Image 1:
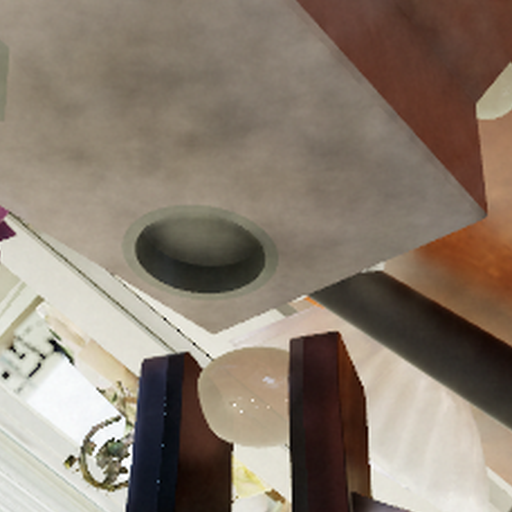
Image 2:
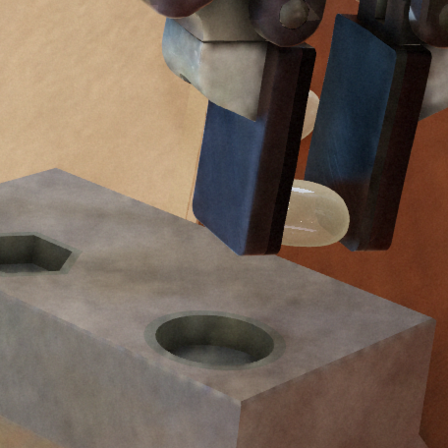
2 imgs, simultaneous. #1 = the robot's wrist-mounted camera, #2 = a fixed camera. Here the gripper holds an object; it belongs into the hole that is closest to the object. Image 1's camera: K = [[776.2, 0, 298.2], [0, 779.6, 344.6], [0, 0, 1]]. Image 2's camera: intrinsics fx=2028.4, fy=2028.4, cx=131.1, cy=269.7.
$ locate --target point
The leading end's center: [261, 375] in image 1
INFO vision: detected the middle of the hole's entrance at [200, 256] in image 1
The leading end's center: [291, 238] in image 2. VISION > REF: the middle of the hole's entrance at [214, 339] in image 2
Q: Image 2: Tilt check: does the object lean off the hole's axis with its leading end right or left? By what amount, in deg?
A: 0°
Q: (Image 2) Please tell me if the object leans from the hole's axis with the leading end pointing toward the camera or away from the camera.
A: Toward
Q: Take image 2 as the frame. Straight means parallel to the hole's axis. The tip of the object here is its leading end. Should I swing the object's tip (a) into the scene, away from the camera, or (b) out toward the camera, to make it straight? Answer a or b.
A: a
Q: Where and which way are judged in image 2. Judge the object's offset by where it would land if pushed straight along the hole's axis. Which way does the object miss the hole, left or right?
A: right
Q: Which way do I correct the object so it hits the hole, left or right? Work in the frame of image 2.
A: left
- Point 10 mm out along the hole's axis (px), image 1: [194, 307]
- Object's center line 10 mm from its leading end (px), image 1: [258, 431]
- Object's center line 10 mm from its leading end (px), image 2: [298, 182]
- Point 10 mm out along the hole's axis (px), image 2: [220, 288]
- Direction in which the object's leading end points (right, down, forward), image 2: [-0.09, 0.96, 0.26]
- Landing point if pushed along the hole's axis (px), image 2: [278, 345]
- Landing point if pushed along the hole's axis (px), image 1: [269, 265]
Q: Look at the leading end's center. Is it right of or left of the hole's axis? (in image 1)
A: Right
